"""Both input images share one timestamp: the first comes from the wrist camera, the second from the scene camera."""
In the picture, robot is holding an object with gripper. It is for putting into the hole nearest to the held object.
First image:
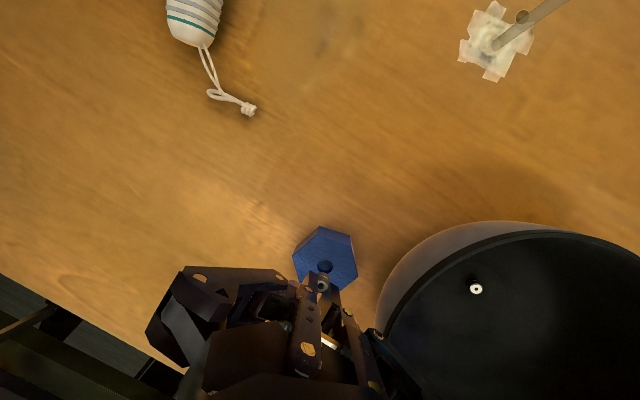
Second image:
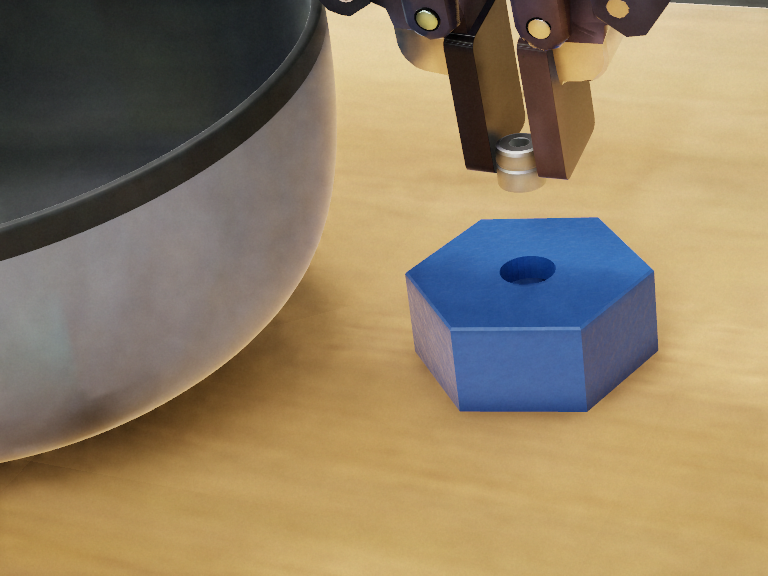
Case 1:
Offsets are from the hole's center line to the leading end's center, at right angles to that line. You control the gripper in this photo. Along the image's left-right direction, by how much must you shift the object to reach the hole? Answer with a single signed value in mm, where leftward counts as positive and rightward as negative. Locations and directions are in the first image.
-1 mm
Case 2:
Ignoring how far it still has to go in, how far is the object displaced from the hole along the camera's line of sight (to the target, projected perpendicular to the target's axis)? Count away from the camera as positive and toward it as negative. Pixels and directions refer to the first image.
-3 mm
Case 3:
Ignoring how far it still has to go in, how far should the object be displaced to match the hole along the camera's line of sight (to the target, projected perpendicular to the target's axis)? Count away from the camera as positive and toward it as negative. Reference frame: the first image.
+3 mm
